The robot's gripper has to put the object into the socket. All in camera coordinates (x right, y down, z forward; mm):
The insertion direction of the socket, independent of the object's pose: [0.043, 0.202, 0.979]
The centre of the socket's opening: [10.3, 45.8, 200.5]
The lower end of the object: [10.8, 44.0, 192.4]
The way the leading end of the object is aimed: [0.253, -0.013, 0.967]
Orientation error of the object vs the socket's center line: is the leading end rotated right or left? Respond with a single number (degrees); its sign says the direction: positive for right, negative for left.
12
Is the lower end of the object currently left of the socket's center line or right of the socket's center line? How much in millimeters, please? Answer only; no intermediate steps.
right, 0.8 mm
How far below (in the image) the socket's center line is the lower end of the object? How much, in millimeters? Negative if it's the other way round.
-0.2
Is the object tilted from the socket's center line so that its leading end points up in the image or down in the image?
up
